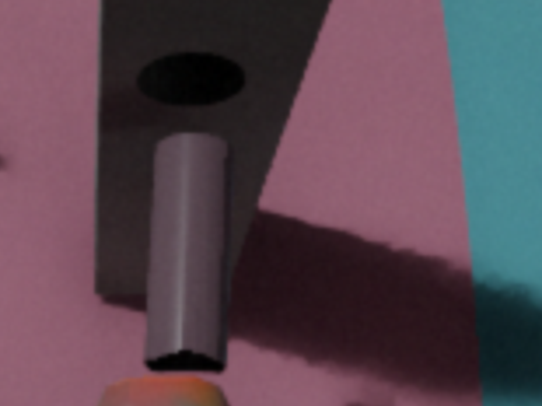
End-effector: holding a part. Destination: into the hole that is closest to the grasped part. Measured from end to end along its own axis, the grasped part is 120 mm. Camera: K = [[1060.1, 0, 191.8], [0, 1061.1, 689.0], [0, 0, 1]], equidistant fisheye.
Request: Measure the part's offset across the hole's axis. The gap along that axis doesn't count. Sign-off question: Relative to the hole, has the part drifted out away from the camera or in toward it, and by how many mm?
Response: Out away from the camera, 2.6 mm
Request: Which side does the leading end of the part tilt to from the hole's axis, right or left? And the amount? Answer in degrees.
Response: 1.5° right
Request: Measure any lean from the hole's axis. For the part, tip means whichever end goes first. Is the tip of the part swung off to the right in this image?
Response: Yes.
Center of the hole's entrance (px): (191, 80)
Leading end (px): (194, 149)
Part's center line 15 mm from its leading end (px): (194, 269)
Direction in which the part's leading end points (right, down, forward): [0.00, -1.00, -0.03]
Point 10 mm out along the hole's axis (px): (193, 154)
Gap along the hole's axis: 0.0079 m
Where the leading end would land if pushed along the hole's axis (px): (193, 92)
